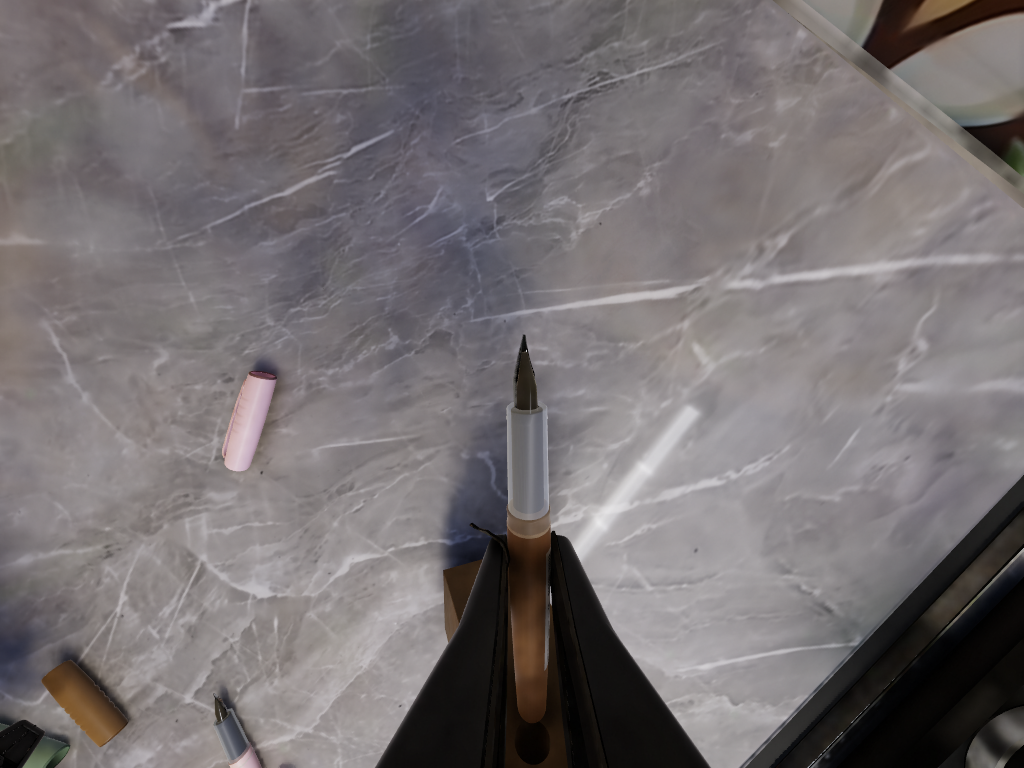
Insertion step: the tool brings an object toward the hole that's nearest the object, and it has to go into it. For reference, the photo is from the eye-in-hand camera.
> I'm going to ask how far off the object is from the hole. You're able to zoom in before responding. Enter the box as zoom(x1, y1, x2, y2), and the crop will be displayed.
zoom(440, 518, 690, 768)
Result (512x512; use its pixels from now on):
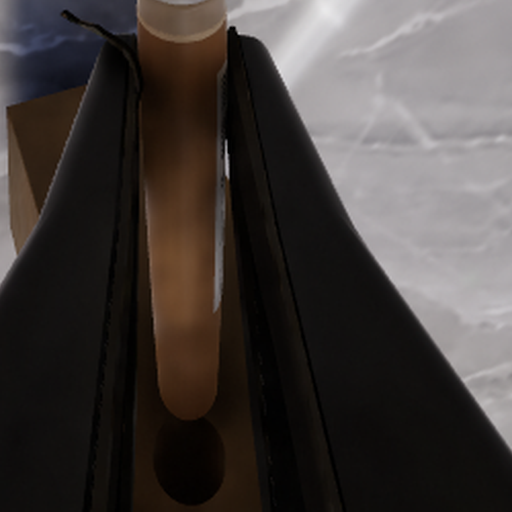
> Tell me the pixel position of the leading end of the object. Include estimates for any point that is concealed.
(187, 388)
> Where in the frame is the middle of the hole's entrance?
(189, 456)
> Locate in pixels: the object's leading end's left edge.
(159, 386)
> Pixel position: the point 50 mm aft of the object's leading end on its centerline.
(184, 159)
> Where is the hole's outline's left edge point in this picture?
(152, 453)
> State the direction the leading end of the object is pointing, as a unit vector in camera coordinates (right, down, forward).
[0.03, 0.96, 0.28]
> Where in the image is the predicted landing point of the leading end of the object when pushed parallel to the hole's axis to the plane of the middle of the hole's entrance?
(187, 402)
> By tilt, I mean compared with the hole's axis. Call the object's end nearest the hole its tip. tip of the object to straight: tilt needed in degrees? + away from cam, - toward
-11°
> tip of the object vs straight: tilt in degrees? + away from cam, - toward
+11°
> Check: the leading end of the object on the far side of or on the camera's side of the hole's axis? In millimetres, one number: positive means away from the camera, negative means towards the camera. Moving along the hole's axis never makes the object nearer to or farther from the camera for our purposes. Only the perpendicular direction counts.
7.2
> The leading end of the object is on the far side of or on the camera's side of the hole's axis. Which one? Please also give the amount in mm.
Far side, 7.2 mm
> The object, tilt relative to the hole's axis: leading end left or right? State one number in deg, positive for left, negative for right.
-1
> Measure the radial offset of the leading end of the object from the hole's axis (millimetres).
7.2 mm
